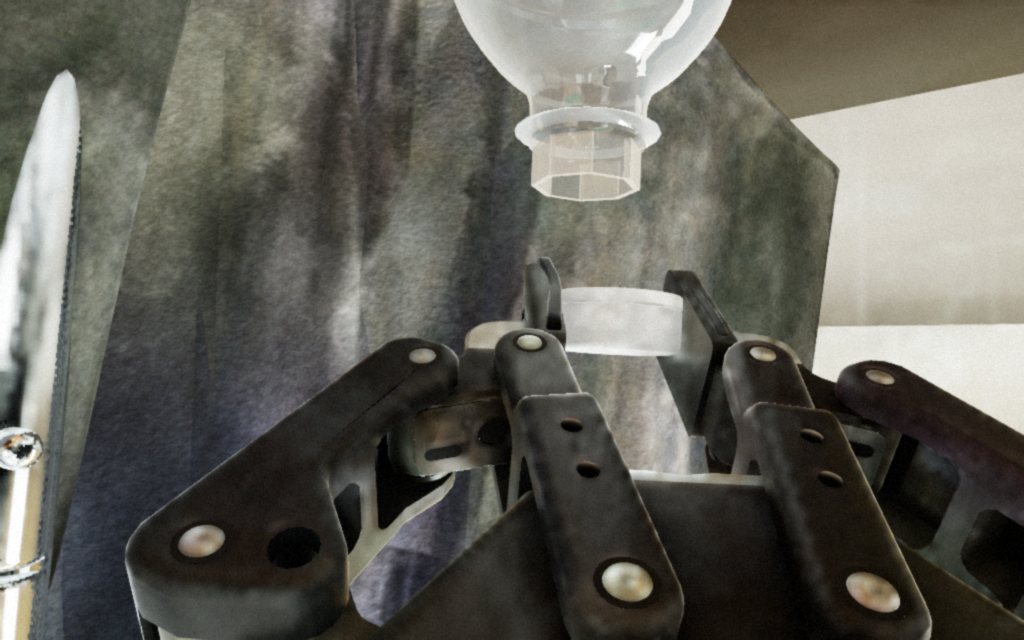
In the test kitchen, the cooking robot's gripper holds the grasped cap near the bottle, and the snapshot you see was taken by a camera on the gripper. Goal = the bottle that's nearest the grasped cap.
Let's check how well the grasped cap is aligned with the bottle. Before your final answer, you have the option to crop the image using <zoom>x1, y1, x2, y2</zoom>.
<zoom>480, 120, 780, 420</zoom>
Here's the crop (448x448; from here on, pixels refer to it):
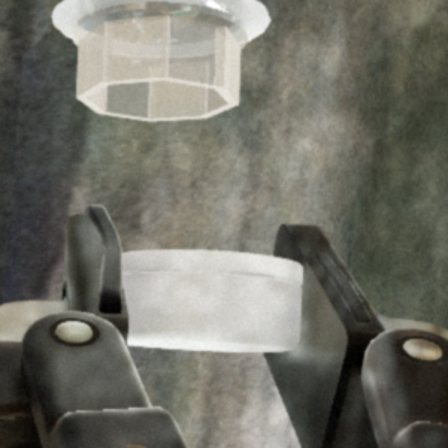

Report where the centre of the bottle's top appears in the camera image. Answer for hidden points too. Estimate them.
(158,101)

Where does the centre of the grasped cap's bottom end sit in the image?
(202,263)

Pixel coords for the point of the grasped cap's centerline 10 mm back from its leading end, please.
(199,331)

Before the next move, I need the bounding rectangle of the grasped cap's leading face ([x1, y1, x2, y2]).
[105, 249, 303, 275]

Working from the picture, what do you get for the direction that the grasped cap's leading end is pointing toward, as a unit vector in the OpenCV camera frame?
[0.06, -0.99, 0.09]

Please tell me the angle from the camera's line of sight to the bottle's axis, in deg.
74.2°

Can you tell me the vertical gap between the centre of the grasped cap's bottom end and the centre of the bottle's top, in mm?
22.6 mm

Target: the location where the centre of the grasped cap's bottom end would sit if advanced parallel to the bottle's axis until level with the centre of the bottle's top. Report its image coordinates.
(207,112)

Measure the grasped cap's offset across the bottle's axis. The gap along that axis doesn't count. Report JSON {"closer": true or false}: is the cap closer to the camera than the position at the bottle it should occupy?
{"closer": false}

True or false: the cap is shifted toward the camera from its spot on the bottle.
False

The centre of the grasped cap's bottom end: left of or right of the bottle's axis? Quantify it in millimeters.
Right, 7.3 mm

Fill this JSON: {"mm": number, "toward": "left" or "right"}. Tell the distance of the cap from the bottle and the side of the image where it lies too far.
{"mm": 7.3, "toward": "right"}

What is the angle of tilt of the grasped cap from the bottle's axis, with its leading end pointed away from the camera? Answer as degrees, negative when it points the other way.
-0.2
